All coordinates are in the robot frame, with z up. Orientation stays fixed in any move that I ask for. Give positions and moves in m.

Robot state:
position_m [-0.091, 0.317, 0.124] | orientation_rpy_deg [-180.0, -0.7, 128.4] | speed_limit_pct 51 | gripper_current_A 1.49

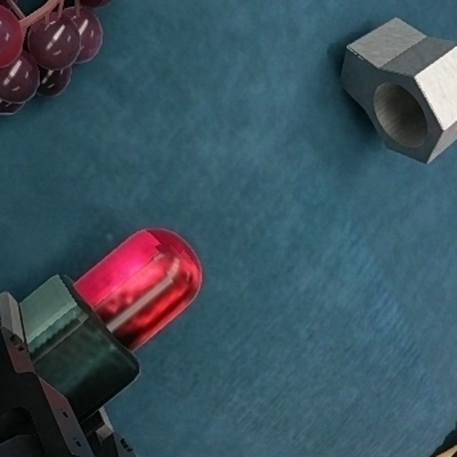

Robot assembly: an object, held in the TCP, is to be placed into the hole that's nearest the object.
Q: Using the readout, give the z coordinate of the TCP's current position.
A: 0.124
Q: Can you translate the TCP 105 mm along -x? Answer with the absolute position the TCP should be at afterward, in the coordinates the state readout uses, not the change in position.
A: [-0.196, 0.317, 0.124]
